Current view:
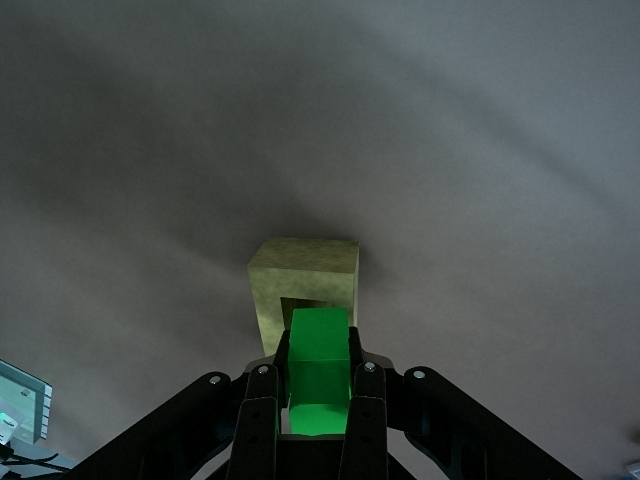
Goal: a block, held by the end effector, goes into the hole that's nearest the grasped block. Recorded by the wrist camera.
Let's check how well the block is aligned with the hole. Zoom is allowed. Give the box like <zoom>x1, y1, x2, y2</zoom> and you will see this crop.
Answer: <zoom>240, 220, 440, 420</zoom>
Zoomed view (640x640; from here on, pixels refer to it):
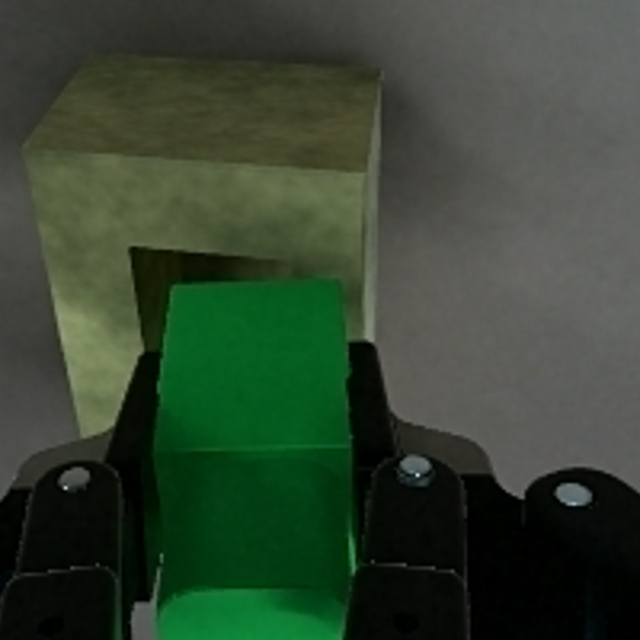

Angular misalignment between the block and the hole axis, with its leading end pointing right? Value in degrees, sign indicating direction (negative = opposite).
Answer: -10

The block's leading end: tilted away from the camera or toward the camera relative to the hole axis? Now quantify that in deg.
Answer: Away, 3°

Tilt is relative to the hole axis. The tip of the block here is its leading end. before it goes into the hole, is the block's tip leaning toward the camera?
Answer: no
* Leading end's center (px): (264, 400)
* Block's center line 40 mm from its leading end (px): (263, 598)
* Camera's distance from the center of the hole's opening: 19.8 cm
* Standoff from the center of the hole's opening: 6 mm
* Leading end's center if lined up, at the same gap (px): (213, 392)
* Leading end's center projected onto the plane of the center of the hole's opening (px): (268, 378)
